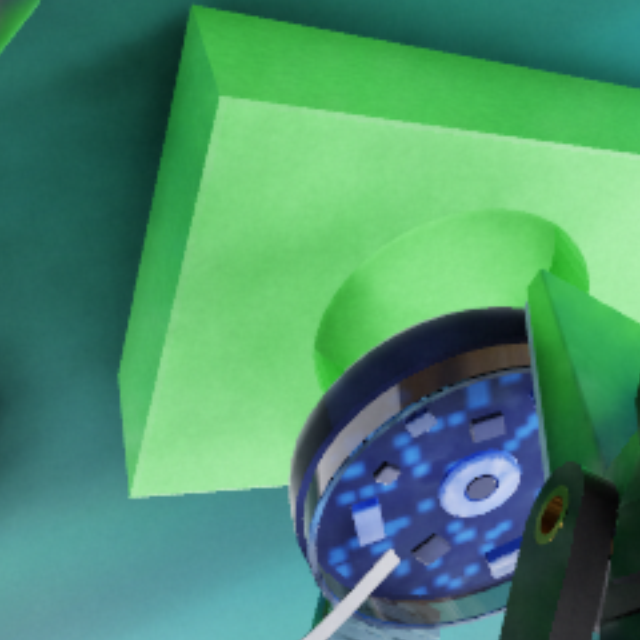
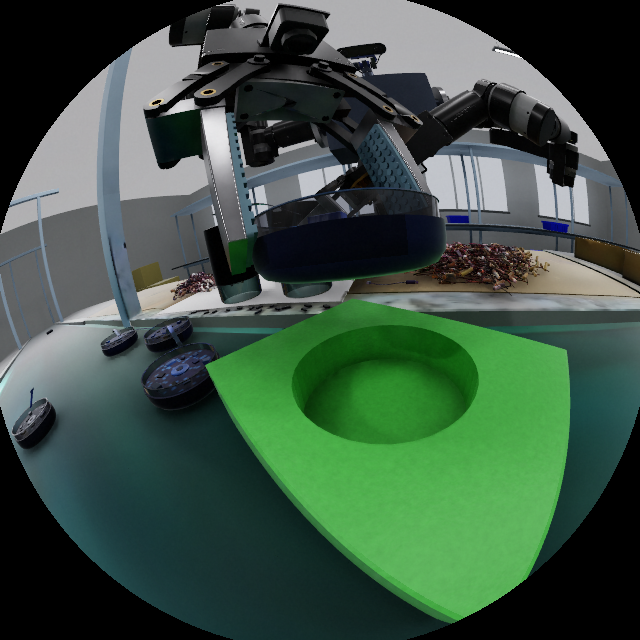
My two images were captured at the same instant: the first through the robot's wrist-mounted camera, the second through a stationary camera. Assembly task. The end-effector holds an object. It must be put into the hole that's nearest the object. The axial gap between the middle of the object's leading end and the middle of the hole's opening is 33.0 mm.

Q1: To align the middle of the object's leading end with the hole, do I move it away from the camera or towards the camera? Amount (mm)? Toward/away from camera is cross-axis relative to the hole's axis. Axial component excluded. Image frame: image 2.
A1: Towards, 12.1 mm
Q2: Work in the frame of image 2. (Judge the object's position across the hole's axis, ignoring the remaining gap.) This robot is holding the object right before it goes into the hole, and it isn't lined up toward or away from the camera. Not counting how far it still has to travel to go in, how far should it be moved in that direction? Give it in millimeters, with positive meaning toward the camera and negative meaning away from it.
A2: +12.1 mm
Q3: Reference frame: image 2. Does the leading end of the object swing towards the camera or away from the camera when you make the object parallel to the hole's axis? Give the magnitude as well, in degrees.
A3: Away, 5.1°
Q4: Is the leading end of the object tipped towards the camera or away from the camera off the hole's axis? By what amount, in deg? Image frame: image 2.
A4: Towards, 5.1°
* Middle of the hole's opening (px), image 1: (458,328)
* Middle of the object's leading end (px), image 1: (454,428)
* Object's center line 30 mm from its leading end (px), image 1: (510,552)
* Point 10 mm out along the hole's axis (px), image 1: (474,358)
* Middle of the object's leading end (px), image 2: (351,268)
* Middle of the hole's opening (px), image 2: (385,365)
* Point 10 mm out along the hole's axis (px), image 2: (384,341)
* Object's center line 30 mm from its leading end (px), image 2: (340,185)
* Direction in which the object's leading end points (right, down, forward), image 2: [0.14, 0.94, 0.30]
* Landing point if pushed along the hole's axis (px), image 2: (360,349)
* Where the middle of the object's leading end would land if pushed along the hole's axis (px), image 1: (404,317)
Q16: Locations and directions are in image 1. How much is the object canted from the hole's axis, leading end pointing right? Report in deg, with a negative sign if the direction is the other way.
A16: 0.3
